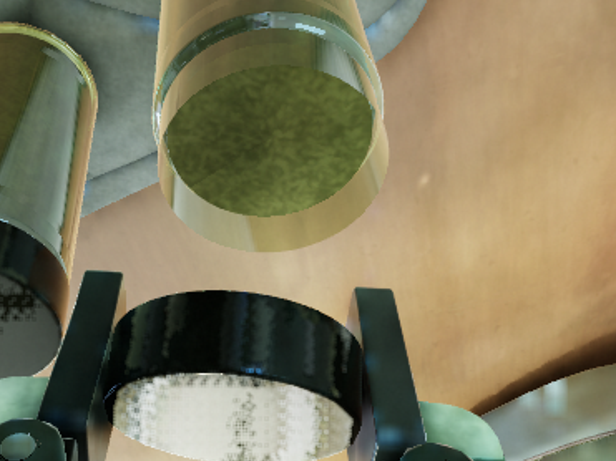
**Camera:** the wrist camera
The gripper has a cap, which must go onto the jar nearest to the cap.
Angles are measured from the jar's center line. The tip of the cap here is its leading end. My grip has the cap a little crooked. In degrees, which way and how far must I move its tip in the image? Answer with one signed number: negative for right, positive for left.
8°
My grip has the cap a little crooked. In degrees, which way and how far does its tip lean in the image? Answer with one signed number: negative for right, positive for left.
-8°
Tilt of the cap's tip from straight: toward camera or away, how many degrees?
Toward, 12°
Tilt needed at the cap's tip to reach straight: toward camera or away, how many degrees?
Away, 12°
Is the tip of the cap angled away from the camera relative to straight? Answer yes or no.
no
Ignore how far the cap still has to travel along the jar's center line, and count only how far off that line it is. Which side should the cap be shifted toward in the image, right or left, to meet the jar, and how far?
Right, 8.8 mm
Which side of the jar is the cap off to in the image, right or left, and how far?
Left, 8.8 mm
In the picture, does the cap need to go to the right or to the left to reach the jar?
It needs to go to the right.
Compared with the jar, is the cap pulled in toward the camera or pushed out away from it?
Pushed out
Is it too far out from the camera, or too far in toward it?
Too far out from the camera, 23.4 mm.
